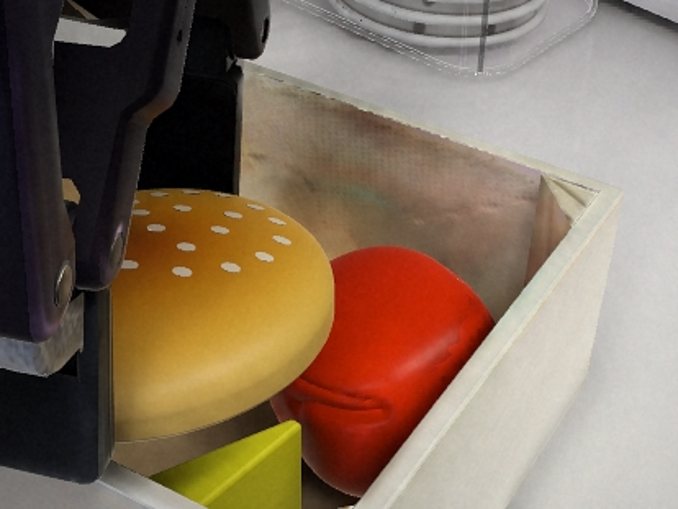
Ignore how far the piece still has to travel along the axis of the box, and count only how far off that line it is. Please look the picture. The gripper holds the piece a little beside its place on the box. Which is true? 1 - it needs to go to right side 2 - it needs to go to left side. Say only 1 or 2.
1

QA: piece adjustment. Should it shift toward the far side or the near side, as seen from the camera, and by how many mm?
Far side, 38.9 mm

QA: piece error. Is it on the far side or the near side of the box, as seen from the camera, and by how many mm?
Near side, 38.9 mm

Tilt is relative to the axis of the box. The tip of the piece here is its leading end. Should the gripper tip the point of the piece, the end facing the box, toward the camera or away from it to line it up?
Away from it

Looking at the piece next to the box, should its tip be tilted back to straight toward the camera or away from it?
Its tip should be tilted back away from the camera.

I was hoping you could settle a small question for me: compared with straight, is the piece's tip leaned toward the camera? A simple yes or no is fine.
Yes

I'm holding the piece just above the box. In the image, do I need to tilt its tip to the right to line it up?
No

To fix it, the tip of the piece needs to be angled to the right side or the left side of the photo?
It needs to be angled to the left side.
